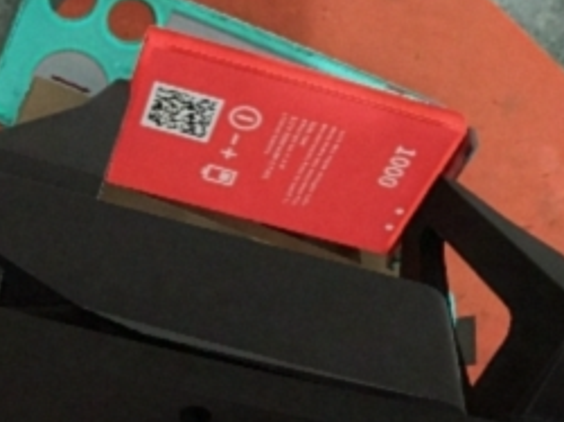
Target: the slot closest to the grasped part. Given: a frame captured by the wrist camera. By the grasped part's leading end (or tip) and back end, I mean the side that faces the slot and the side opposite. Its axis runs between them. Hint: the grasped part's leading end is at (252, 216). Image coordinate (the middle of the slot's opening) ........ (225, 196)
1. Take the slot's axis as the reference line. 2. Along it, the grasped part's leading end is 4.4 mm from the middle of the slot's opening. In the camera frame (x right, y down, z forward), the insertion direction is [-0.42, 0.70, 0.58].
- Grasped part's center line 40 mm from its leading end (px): (314, 88)
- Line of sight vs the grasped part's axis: 44°
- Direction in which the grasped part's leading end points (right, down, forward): [-0.30, 0.65, 0.70]
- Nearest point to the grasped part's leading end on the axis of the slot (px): (233, 183)
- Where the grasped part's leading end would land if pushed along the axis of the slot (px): (244, 230)
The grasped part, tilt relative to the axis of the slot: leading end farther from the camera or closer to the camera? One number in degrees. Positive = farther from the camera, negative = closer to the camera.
9
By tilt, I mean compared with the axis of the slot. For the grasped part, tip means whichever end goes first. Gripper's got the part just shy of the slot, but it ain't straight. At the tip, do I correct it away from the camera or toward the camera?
Toward
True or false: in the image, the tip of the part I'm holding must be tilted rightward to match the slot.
False
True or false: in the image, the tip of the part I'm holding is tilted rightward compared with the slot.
True
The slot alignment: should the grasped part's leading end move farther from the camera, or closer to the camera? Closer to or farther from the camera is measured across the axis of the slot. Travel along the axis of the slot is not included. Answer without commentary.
Farther
